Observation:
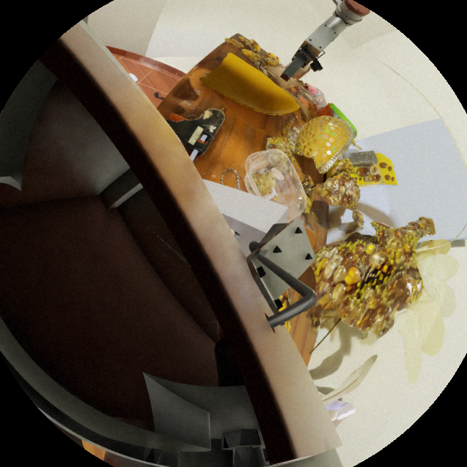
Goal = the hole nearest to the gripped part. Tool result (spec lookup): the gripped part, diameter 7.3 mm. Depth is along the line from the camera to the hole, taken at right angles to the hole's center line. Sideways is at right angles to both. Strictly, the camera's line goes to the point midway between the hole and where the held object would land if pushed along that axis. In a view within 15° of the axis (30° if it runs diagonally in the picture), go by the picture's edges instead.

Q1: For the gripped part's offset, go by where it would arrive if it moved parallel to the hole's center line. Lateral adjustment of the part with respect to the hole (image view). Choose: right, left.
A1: Right

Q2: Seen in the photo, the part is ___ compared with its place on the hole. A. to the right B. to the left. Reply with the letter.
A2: B

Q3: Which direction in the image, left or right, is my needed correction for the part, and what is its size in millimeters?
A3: Right, 5.5 mm
